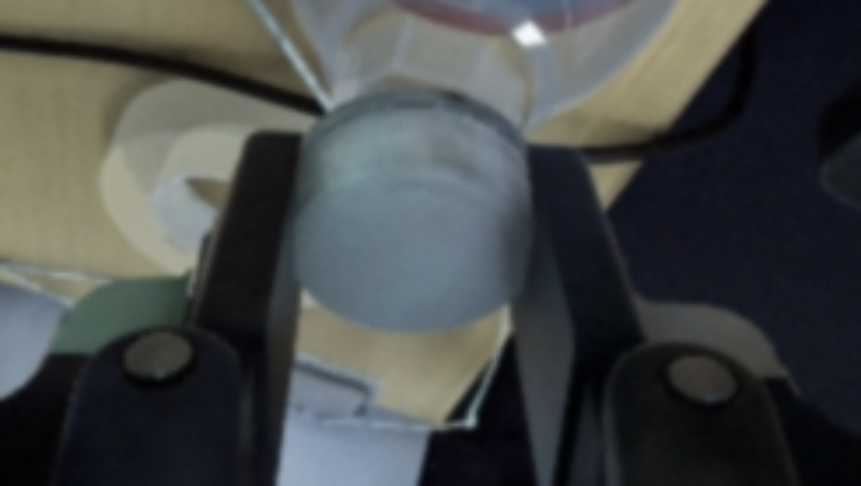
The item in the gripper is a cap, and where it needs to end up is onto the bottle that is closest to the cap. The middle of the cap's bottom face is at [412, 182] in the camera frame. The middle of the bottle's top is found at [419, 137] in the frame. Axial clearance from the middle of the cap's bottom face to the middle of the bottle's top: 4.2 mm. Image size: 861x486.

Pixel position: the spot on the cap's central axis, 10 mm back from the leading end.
[413, 244]

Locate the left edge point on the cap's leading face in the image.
[291, 165]

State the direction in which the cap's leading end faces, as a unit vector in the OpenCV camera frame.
[0.00, -0.67, 0.74]

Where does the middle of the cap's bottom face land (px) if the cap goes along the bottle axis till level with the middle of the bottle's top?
[419, 156]

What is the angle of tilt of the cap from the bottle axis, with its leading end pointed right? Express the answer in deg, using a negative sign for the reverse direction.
-11

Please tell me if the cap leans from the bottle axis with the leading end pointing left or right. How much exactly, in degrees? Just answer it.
left, 11°

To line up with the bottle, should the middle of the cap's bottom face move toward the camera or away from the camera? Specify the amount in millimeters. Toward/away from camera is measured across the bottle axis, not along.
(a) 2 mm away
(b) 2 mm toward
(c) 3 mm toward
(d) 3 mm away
c

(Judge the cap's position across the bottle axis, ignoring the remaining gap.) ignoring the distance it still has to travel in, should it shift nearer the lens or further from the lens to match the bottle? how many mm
nearer the lens, 3 mm

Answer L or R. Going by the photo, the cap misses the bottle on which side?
R

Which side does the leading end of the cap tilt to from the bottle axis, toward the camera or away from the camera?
away

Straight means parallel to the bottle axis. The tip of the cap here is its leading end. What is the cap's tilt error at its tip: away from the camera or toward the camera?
The tip is off by 9° away from the camera.
